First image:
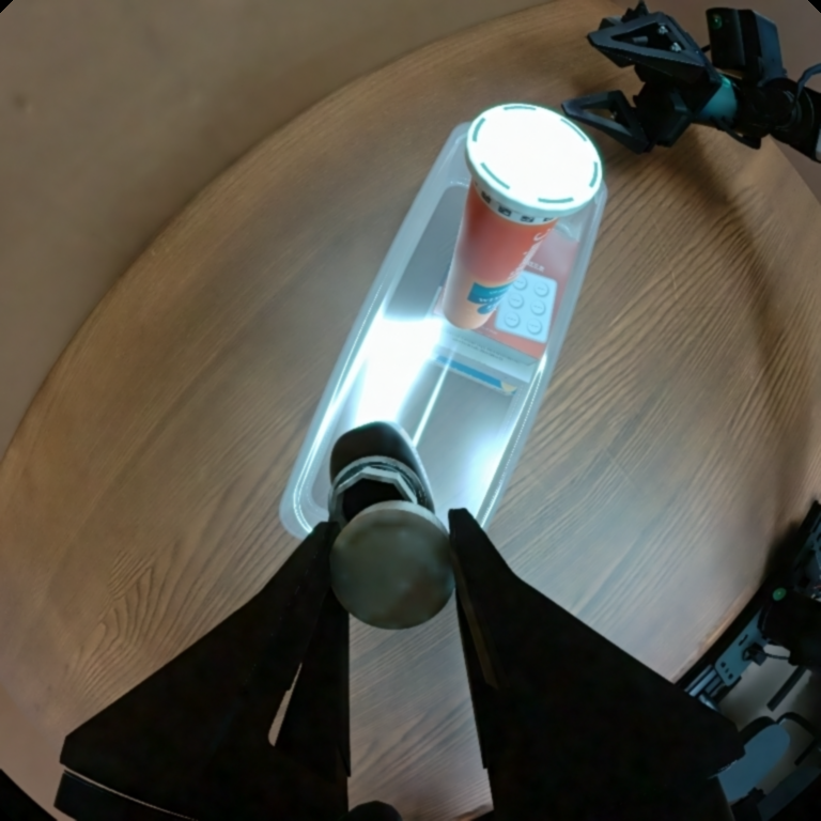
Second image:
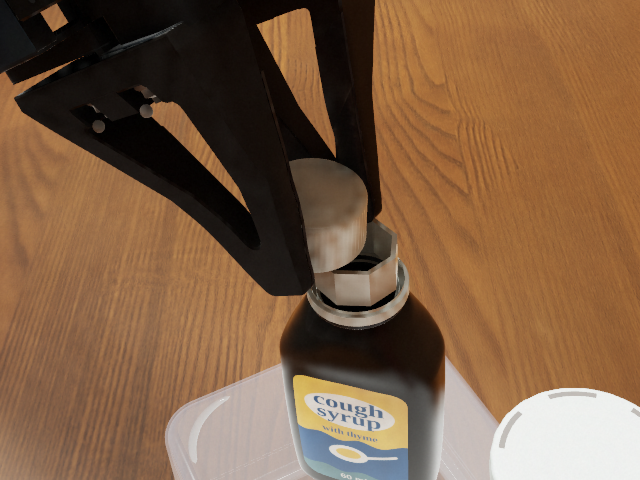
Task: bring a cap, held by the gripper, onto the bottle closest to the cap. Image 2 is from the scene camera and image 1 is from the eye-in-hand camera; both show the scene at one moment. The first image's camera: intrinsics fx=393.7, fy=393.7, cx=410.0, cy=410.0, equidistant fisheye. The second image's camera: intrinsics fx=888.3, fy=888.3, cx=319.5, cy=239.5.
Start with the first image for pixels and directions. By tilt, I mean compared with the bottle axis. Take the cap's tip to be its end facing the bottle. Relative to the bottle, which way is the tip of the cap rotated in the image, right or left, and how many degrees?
Right, 2.6 degrees
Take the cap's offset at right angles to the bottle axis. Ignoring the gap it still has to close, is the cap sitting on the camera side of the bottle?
No
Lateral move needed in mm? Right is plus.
-9 mm
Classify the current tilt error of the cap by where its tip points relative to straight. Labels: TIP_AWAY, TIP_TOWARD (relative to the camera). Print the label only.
TIP_AWAY
